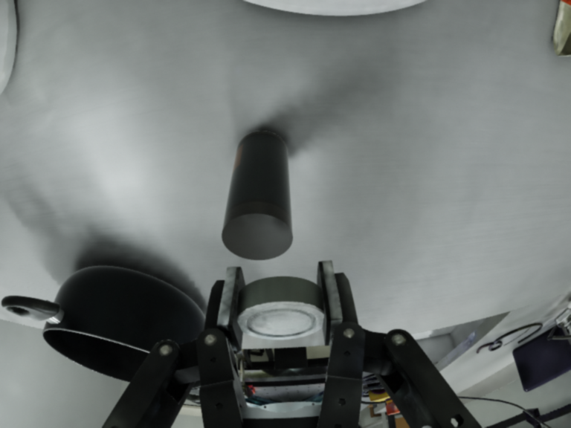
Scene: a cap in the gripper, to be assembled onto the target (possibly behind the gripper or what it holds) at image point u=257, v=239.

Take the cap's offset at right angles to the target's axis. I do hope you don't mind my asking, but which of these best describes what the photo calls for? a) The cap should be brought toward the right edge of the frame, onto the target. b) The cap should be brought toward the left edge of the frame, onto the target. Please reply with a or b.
b
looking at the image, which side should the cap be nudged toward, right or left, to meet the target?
left
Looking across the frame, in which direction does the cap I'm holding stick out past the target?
To the right.
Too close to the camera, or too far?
Too close.
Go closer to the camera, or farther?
Farther.
